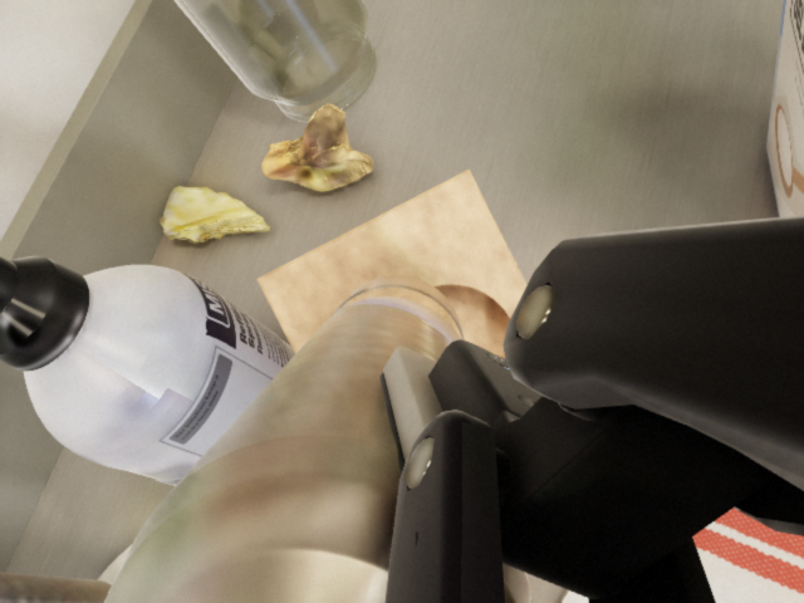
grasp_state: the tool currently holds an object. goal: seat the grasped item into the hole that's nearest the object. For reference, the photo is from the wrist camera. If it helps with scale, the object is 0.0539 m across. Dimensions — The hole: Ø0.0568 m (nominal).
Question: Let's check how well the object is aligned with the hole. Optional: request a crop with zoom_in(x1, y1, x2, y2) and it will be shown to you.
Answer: zoom_in(160, 133, 630, 603)
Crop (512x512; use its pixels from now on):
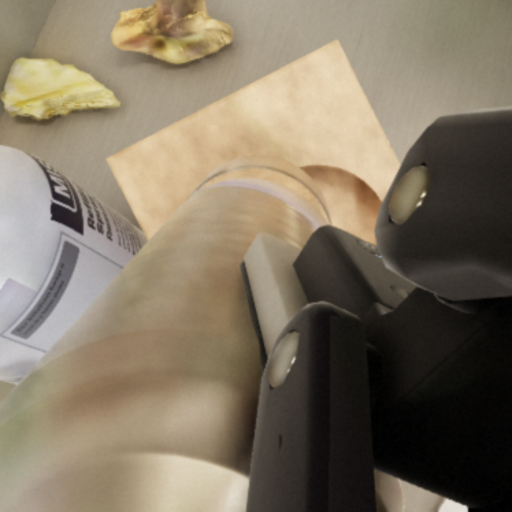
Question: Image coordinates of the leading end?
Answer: [258, 224]
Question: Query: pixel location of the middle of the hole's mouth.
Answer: [317, 236]
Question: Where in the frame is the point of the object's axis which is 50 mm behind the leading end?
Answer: [251, 256]
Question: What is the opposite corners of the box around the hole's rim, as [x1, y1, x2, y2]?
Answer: [246, 164, 391, 306]
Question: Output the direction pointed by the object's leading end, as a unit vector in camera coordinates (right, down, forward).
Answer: [0.04, -0.14, 0.99]
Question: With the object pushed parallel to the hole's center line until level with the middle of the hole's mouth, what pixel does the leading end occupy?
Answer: [262, 219]
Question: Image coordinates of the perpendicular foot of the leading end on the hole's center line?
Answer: [316, 242]
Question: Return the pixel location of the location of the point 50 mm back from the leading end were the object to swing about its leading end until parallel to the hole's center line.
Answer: [238, 255]
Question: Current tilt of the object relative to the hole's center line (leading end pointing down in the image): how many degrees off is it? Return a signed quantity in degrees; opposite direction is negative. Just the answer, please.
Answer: -1
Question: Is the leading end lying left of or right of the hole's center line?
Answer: left
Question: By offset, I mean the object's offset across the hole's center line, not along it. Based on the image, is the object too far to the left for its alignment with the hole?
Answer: Yes
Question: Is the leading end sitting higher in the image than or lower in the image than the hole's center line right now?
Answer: higher
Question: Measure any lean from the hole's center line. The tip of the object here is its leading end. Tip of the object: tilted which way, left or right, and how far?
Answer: 5° to the left
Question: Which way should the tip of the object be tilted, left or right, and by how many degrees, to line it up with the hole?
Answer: Right, 5 degrees
